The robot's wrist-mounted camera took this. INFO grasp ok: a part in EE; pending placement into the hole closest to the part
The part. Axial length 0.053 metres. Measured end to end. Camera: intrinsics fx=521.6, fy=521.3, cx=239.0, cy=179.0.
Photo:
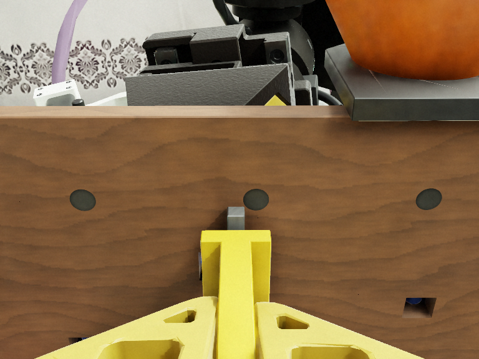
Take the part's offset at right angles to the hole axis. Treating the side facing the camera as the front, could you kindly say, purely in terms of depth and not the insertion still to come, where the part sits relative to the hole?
In front of it
